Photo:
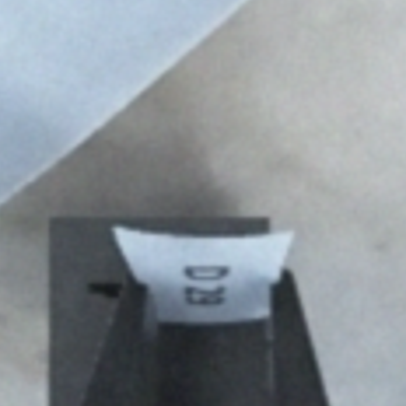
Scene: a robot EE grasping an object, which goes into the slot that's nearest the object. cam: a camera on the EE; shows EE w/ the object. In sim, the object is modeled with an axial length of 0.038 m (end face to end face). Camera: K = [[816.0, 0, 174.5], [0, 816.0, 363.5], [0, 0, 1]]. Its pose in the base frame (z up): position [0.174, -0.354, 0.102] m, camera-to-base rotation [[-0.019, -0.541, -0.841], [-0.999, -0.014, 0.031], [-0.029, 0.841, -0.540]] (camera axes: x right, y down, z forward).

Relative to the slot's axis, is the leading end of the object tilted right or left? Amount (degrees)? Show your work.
Leading end at (212, 320)
30 mm back along its center line: (207, 258)
If it were straight, that would be at (216, 300)
The difference has a component of 8.9 px left
At about 8.63 px/mm, that's 8.9 / 8.63 = 1.0 mm
Its rear end leans asin(1.0 / 30) = 2° that way, so its leading end points right
=> 2° right
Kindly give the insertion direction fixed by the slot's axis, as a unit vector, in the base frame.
[-0.85, 0.00, -0.52]
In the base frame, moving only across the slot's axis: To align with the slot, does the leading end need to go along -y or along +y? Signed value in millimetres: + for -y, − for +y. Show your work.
Move right ≈ -9.6 mm, along [0.01, -1.00, -0.01]
Move toward the bottom of the picture ≈ -4.5 mm, along [-0.52, -0.01, 0.85]
y: -9.6 × -1.0 + -4.5 × -0.01 = 9.6 mm
=> -9.6
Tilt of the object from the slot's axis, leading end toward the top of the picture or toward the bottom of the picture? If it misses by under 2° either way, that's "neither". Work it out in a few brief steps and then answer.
Leading end at (212, 320)
30 mm back along its center line: (207, 258)
If it were straight, that would be at (216, 300)
The difference has a component of 42.2 px toward the top of the picture
At about 8.6 px/mm, that's 42.2 / 8.6 = 4.9 mm
Its rear end leans asin(4.9 / 30) = 9° that way, so its leading end points toward the bottom of the picture
=> Down
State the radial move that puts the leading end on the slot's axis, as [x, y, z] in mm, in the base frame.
[2.3, 9.7, -3.7]
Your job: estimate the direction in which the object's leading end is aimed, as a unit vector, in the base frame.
[-0.93, -0.04, -0.37]
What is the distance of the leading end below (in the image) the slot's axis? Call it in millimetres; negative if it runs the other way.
4.5
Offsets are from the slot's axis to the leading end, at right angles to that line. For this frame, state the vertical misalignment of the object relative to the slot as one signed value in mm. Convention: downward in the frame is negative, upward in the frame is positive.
-4.5 mm
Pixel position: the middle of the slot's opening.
(150, 291)
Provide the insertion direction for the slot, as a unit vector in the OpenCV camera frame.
[0.03, 0.02, 1.00]
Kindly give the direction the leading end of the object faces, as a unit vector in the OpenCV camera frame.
[0.06, 0.19, 0.98]
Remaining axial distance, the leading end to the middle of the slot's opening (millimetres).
Unclear when looking along the axis: probably 0 to 11 mm. A look from the side would settle it.
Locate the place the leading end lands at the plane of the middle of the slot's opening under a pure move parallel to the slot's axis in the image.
(212, 320)
